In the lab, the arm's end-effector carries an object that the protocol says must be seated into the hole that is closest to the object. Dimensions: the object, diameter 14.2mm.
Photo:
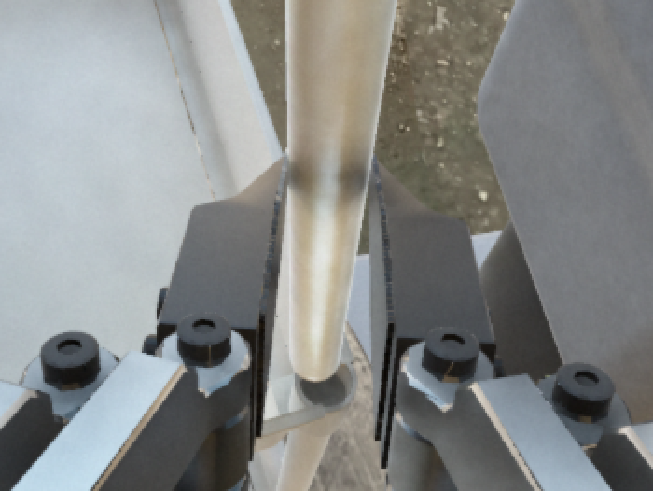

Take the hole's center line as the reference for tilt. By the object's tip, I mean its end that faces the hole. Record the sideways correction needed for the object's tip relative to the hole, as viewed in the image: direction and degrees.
Left, 3°

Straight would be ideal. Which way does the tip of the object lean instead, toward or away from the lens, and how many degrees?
Away from the lens, 2°

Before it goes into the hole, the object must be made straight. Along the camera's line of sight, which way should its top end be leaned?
Away from the camera

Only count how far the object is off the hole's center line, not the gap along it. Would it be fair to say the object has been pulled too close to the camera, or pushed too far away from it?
pushed

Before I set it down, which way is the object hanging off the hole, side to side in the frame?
Left

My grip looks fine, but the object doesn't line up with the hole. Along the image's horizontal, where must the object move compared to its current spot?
To the right of it.

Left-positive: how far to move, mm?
-5 mm
